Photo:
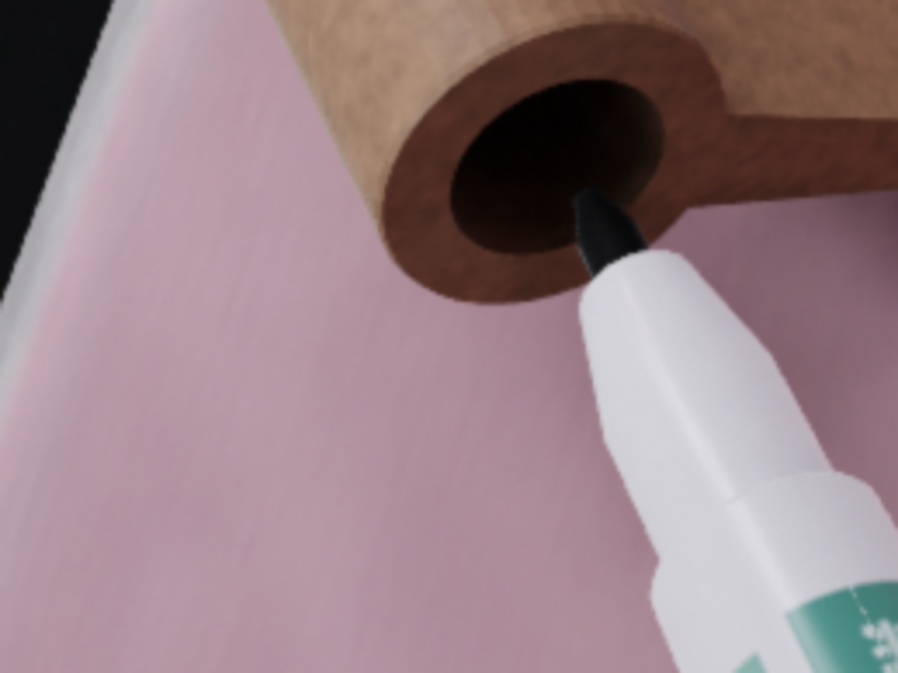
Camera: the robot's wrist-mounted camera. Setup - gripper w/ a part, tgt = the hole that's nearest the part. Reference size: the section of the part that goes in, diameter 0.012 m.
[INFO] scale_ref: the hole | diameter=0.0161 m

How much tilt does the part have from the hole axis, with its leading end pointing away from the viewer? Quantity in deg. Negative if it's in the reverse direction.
-1
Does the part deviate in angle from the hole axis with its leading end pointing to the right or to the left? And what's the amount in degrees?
Right, 3°
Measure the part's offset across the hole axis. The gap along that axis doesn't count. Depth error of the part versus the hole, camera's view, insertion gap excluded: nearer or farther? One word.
farther
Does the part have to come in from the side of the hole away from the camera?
Yes
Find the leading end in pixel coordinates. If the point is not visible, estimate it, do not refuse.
[587, 196]
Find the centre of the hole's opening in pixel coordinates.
[559, 169]
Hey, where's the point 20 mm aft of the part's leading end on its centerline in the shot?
[696, 414]
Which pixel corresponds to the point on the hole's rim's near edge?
[518, 100]
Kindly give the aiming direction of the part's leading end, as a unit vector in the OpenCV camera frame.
[-0.38, -0.67, 0.64]
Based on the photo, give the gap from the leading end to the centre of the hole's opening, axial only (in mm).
2 mm
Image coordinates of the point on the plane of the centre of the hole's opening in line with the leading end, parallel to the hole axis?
[575, 175]
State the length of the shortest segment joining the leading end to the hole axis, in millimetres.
2 mm
